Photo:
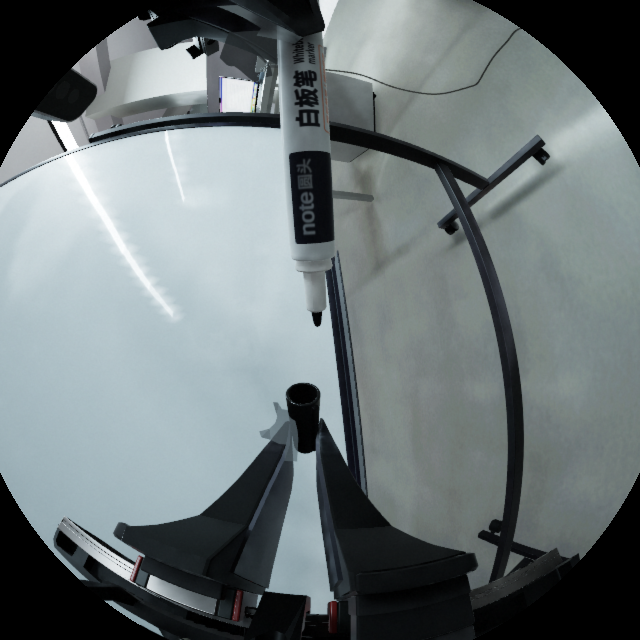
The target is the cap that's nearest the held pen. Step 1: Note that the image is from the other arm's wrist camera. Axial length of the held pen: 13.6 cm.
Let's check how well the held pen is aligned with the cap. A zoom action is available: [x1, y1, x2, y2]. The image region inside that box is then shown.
[190, 230, 430, 470]
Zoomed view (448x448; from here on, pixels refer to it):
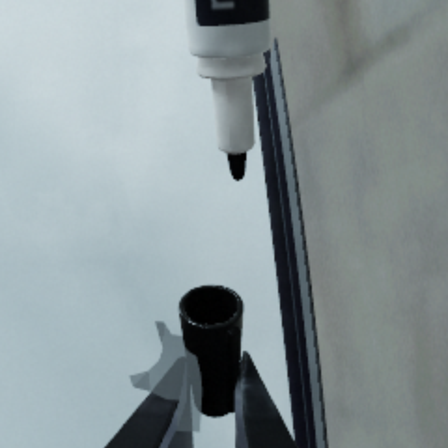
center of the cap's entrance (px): (210, 304)
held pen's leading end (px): (238, 180)
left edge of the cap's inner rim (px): (183, 304)
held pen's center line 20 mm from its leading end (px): (232, 83)
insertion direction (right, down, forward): [-0.02, 0.90, 0.43]
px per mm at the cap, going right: 4.6
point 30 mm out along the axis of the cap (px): (207, 183)
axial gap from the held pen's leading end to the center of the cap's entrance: 27 mm
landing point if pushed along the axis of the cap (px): (237, 282)
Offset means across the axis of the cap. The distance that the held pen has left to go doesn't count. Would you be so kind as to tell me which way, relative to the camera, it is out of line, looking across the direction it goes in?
Away from the camera
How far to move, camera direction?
7 mm toward the camera.
